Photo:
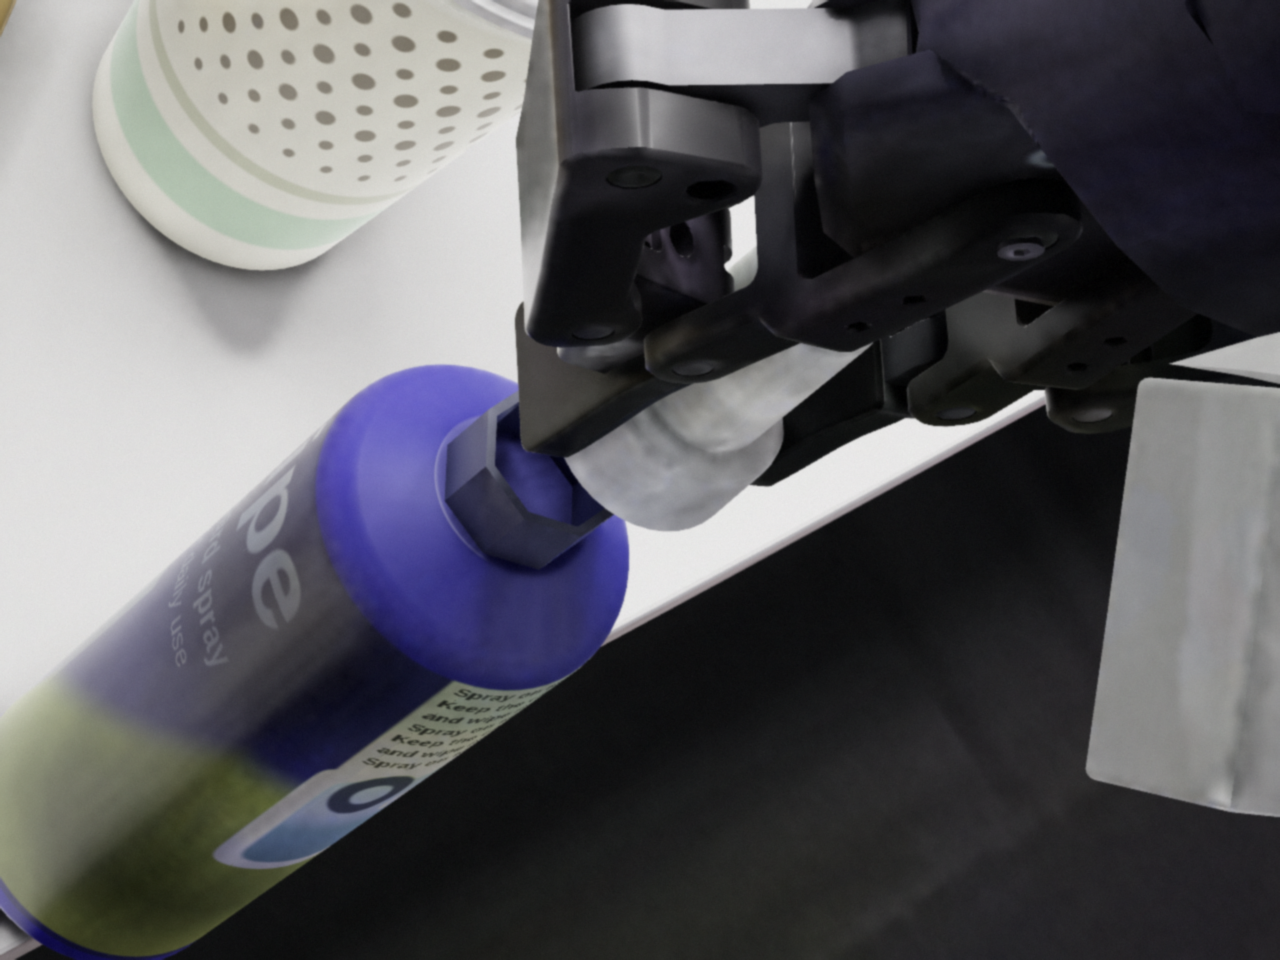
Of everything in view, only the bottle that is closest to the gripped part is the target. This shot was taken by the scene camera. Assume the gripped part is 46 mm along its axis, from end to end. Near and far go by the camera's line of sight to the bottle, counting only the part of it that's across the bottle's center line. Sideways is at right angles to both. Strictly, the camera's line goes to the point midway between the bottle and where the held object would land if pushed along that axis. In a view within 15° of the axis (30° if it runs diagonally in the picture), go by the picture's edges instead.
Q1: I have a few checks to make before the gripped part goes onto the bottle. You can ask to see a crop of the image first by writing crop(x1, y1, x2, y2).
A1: crop(430, 280, 790, 640)
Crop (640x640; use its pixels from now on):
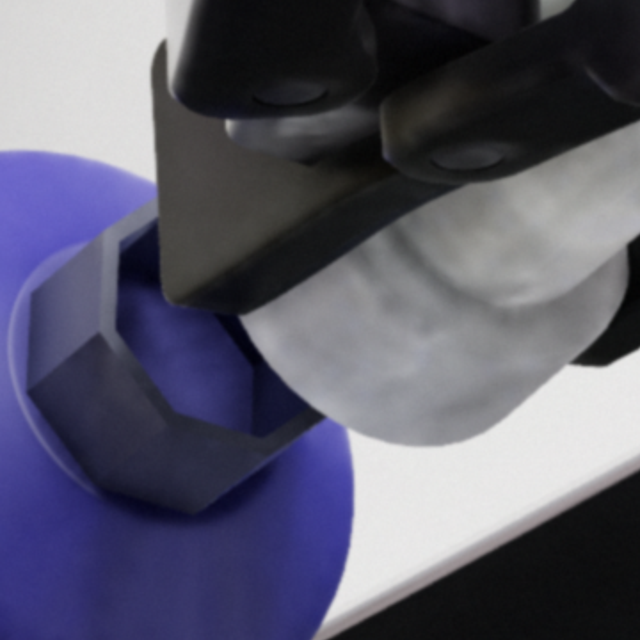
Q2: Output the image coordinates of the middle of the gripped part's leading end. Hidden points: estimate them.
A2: [379, 277]
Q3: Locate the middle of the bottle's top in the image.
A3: [222, 318]
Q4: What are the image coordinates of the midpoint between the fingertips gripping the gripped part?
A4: [371, 224]
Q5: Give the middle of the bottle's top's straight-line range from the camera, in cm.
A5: 51.6 cm
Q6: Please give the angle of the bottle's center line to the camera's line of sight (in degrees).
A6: 41°
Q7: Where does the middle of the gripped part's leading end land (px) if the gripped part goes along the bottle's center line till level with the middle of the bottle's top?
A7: [282, 355]
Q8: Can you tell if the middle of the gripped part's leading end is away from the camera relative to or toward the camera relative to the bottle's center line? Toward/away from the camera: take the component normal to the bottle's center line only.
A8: Away
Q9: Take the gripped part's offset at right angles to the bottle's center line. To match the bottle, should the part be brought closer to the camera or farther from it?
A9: Closer
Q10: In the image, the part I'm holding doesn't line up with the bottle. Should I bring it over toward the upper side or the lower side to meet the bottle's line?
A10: upper
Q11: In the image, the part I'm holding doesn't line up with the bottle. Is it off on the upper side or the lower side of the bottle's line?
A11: lower
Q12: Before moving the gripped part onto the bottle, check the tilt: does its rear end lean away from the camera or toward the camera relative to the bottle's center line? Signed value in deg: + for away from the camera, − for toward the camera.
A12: -1
